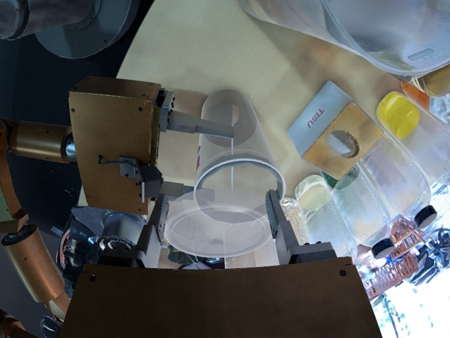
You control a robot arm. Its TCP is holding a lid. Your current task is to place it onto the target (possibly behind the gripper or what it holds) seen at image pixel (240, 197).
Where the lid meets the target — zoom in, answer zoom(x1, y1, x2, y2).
zoom(90, 88, 340, 338)
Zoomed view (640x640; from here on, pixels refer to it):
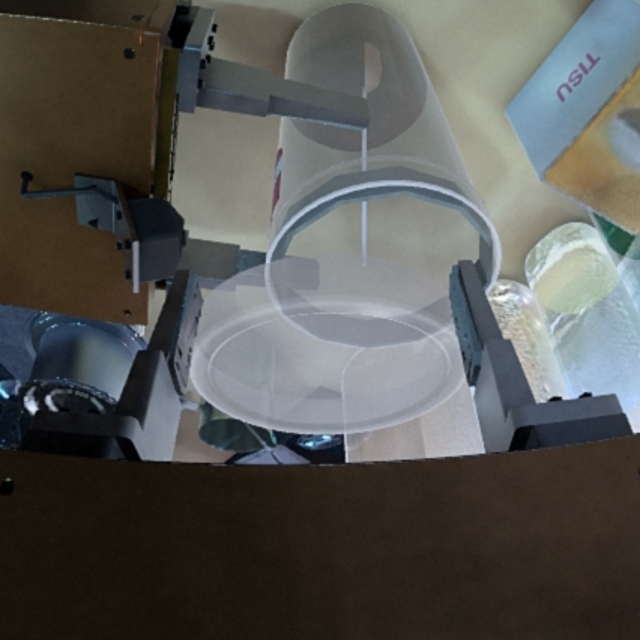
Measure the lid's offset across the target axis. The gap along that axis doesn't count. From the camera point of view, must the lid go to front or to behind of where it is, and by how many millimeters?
To behind, 1.9 mm
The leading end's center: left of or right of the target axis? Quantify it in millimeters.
left, 23.3 mm
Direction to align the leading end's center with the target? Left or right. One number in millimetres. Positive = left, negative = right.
-23.3
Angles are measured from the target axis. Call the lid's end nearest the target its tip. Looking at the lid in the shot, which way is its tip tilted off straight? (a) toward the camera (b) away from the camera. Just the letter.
a
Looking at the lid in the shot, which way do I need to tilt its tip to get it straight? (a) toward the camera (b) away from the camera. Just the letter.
b
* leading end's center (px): (328, 340)
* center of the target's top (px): (384, 280)
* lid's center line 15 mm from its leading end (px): (329, 376)
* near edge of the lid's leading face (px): (312, 254)
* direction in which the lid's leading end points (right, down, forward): [-0.04, -0.71, 0.70]
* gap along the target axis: 28.5 mm
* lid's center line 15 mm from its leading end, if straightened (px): (330, 374)
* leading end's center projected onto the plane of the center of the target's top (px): (325, 282)
